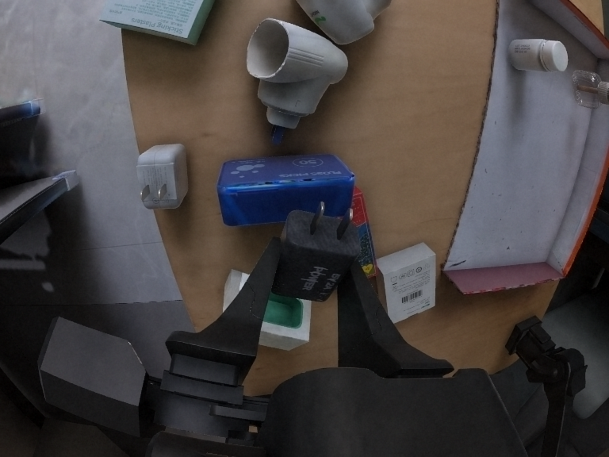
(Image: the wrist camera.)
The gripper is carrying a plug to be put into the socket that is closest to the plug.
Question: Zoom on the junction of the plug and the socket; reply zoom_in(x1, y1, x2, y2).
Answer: zoom_in(130, 140, 430, 440)
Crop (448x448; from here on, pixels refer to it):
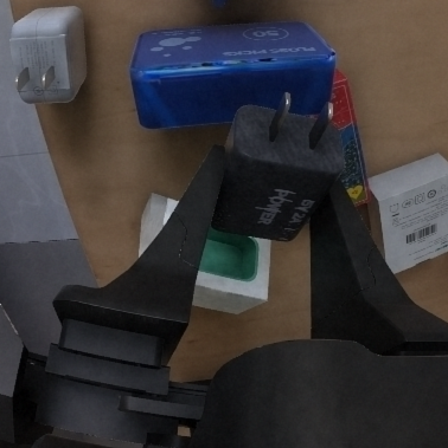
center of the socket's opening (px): (222, 251)
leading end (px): (252, 213)
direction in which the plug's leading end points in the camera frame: [-0.27, 0.65, 0.71]
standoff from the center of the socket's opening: 56.1 mm
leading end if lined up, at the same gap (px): (277, 208)
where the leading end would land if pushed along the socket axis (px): (201, 256)

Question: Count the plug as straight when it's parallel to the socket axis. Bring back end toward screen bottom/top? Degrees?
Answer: Toward screen bottom, 6.3°

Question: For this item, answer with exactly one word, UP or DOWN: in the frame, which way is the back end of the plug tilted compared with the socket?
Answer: UP

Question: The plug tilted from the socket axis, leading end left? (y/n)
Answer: no

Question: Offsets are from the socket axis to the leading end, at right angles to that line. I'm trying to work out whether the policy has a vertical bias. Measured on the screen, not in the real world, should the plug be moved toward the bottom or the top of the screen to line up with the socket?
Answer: Top

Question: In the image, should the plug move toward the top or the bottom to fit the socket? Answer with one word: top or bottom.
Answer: top

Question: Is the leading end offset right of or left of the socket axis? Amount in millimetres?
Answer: left, 10.8 mm

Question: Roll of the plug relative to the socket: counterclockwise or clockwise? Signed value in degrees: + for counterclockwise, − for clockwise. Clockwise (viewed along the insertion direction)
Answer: 0.6

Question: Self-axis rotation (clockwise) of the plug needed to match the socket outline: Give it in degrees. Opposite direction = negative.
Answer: 0.6

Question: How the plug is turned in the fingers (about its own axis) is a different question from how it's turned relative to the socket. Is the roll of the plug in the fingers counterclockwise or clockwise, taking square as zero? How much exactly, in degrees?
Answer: counterclockwise, 0.9°
